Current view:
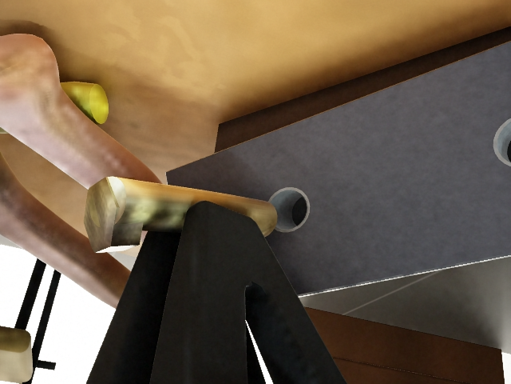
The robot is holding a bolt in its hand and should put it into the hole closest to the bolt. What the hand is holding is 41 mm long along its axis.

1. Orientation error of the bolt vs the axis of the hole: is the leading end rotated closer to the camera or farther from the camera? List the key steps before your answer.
Leading end at (263, 219)
30 mm back along its center line: (155, 208)
If it were straight, that would be at (164, 213)
The difference has a component of 10.7 px farther from the camera
At about 4.59 px/mm, that's 10.7 / 4.59 = 2.3 mm
Its back end leans asin(2.3 / 30) = 4° that way, so its leading end points closer to the camera
Answer: Closer
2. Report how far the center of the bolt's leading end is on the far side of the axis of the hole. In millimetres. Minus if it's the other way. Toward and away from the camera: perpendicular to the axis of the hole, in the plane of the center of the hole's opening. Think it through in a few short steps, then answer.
Leading end at (263, 219), hole at (287, 209)
Gap along the axis ≈ 9.2 mm
Pushed straight in, it lands at (285, 221)
Its miss has a component of 0.6 px farther from the camera
Scale that way ≈ 3.95 px/mm
Offset = 0.6 / 3.95 = 0.2 mm
Answer: 0.2
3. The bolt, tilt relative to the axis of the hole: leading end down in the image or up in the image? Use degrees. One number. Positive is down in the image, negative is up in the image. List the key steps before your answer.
Leading end at (263, 219)
30 mm back along its center line: (155, 208)
If it were straight, that would be at (164, 213)
The difference has a component of 4.0 px up in the image
At about 6.17 px/mm, that's 4.0 / 6.17 = 0.6 mm
Its back end leans asin(0.6 / 30) = 1° that way, so its leading end points down in the image
Answer: 1
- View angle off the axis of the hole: 30 degrees
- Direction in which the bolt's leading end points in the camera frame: [0.60, 0.10, 0.79]
